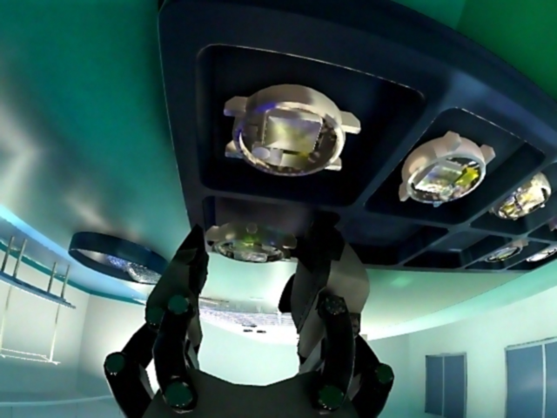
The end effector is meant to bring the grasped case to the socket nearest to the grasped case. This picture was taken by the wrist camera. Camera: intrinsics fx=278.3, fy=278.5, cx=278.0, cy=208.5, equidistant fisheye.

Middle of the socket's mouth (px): [264, 233]
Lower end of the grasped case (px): [252, 234]
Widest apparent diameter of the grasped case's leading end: 71 px
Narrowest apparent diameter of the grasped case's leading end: 26 px
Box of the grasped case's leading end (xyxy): [217, 219, 287, 246]
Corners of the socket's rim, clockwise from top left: [202, 194], [343, 213], [305, 258], [208, 246]
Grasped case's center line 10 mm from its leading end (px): [250, 253]
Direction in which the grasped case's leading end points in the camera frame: [0.06, -0.89, 0.45]
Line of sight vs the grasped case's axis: 68.7 deg
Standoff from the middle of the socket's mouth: 0.0024 m
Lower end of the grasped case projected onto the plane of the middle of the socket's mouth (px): [252, 230]
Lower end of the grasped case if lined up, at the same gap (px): [264, 237]
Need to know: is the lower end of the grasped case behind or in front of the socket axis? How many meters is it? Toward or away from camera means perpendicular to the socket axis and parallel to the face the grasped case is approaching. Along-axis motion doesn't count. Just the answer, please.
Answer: 0.0027 m in front
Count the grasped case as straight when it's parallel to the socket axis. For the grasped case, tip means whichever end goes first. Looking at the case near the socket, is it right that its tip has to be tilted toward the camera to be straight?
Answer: No
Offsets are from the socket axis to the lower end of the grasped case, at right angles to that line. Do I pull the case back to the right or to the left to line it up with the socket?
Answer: right
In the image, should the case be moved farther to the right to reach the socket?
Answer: Yes
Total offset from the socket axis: 0.0068 m
